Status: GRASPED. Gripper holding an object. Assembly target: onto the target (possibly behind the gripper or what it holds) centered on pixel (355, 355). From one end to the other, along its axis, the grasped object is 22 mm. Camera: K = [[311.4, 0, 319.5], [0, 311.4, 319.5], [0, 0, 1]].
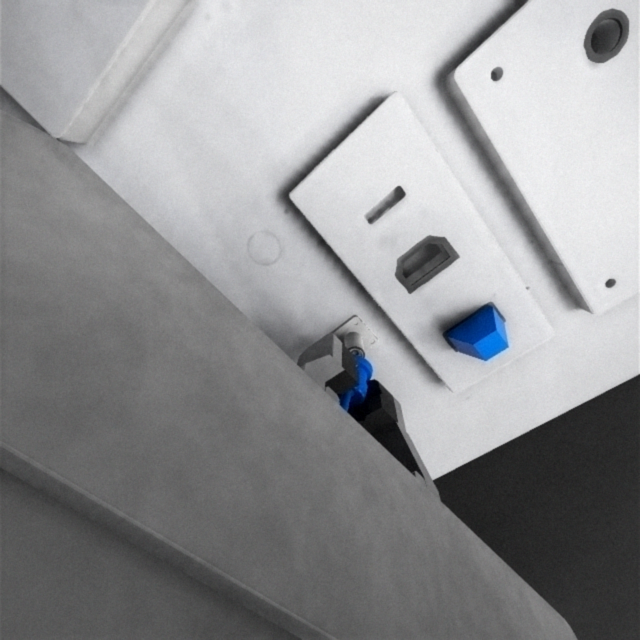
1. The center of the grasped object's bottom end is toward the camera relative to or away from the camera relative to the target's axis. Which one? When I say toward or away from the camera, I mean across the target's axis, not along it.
away
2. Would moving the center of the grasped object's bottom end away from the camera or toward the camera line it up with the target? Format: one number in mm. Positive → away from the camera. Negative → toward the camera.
-1.5
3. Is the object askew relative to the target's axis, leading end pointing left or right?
right
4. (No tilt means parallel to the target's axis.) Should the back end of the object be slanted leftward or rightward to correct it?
It should be slanted rightward.
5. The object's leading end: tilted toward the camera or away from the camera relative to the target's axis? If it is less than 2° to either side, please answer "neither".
toward
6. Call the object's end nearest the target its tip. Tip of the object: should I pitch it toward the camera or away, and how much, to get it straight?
Away, 14°
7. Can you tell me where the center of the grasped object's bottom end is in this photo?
(355, 366)
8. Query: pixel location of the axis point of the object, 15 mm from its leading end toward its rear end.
(346, 395)
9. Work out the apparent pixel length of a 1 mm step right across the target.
2.4
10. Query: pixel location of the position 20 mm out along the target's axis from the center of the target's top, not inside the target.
(358, 382)
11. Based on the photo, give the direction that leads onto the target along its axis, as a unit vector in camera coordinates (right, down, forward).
[0.05, -0.39, 0.92]
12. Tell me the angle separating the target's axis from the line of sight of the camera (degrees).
30°
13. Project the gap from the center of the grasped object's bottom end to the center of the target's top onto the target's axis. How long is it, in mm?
6.3 mm
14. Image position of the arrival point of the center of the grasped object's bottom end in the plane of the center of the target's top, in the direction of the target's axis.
(354, 358)
